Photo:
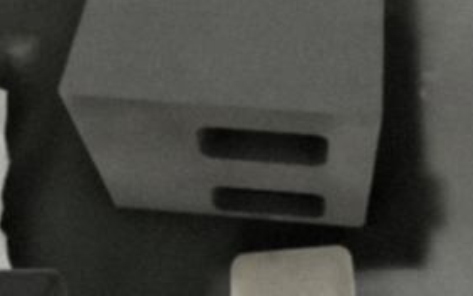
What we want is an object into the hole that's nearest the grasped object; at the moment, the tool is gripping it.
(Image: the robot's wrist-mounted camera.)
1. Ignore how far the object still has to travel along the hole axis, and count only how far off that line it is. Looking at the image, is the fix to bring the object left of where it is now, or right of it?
The fix is to bring it left.
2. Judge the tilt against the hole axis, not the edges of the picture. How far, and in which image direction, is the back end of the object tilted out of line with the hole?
7.6° to the right
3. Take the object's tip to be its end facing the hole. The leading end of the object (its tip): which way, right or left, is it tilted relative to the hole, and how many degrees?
Left, 7.6°
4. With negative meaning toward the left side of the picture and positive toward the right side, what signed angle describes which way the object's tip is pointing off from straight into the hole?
-7.6°
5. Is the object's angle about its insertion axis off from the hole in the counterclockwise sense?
Yes.
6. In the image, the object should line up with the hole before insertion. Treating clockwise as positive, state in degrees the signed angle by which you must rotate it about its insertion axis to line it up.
+5.5°
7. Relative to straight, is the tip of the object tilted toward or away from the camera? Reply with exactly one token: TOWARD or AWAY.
AWAY
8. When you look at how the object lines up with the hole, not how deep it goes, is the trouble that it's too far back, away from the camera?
No
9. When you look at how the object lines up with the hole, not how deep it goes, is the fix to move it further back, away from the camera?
Yes
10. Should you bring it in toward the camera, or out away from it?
Out away from it
